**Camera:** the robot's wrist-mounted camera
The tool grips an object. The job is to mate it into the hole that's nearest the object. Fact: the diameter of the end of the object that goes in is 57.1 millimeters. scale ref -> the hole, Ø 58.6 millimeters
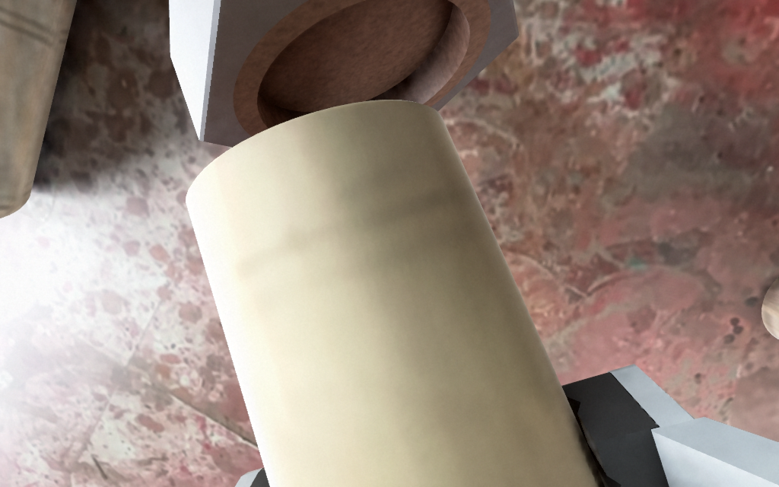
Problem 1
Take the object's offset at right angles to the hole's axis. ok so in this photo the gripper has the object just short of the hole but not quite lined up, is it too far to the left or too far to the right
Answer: too far to the left
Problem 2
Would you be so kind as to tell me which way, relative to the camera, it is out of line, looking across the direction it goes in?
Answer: Toward the camera
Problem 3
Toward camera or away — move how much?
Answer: 14.4 mm away from the camera.
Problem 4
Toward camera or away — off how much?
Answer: 14.4 mm toward the camera.
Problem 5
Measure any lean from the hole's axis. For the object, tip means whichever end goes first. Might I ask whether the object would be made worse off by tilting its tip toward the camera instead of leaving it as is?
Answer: Yes
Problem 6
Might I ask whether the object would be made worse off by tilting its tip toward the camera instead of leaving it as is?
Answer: Yes
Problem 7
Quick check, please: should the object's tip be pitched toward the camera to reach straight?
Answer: No
